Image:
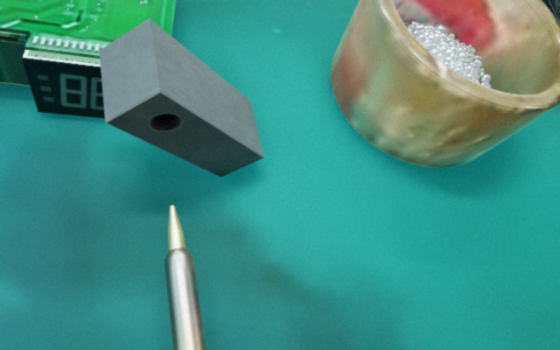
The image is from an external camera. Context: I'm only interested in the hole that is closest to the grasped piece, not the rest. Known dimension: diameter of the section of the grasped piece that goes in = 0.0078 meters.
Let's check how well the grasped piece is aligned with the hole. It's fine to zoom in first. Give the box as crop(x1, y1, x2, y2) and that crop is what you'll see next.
crop(20, 80, 250, 310)
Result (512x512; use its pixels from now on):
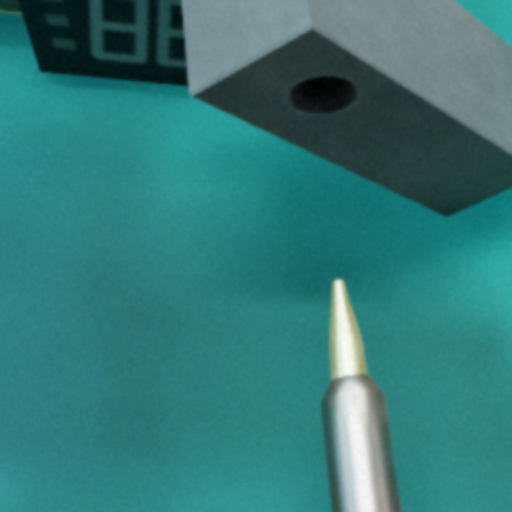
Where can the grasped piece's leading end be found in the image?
x=337, y=278
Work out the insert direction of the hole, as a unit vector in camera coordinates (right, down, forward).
[-0.23, -0.89, 0.40]
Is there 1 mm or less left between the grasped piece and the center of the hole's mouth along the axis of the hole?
no
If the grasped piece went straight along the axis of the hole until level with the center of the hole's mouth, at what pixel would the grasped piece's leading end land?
x=312, y=104
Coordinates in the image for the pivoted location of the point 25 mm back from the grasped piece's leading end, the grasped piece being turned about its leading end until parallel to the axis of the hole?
x=365, y=472
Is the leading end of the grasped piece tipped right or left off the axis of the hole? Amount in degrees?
right, 1°
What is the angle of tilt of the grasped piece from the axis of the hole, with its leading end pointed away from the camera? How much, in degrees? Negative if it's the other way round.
1
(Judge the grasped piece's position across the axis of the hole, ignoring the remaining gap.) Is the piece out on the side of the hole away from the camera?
Yes
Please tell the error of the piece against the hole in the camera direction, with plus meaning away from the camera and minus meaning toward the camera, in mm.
+2.1 mm
